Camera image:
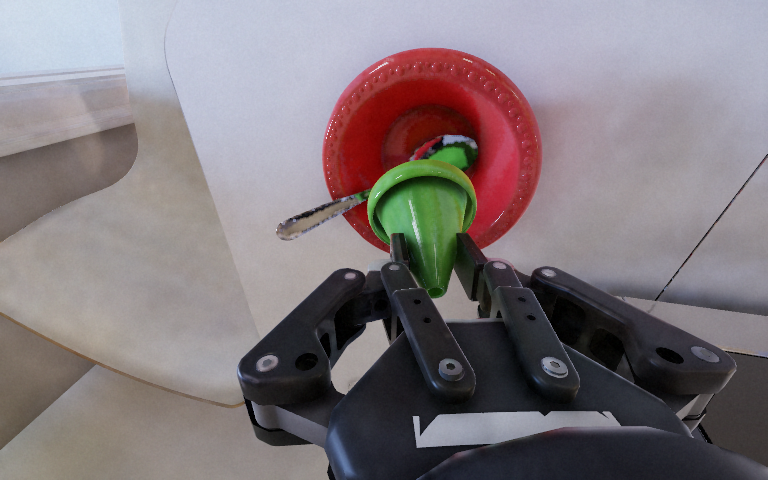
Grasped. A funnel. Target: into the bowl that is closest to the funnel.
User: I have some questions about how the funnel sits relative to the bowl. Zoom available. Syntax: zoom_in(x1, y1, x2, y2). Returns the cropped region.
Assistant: zoom_in(280, 0, 680, 400)
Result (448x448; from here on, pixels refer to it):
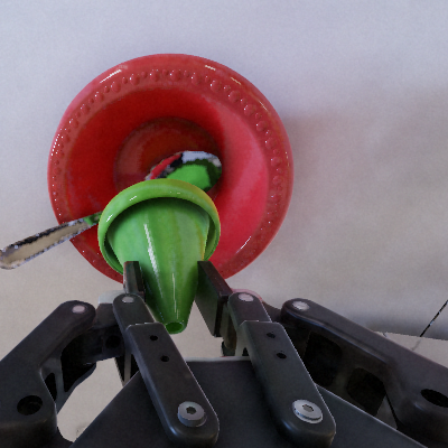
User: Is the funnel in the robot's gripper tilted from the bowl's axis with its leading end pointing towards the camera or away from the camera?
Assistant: towards
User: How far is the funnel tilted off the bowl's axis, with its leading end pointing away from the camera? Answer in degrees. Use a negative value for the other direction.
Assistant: -10
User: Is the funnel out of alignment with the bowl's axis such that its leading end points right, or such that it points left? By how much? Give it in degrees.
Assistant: left, 15°
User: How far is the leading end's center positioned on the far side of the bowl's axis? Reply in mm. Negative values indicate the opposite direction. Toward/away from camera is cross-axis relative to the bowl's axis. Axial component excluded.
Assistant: 10.3
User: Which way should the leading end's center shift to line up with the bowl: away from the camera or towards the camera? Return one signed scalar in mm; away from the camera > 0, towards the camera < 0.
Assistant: -10.3
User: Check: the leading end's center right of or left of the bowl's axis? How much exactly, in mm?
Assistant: right, 3.1 mm
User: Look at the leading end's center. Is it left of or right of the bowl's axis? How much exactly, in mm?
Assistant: right, 3.1 mm
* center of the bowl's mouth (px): (159, 200)
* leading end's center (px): (157, 229)
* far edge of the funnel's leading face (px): (144, 270)
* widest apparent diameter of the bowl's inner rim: 220 px
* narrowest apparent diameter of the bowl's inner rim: 210 px
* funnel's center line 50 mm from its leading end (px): (168, 294)
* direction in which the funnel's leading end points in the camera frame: [-0.02, -0.72, 0.69]
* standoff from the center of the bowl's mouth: 17.6 mm
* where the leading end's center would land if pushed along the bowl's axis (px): (160, 216)
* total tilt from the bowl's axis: 18°
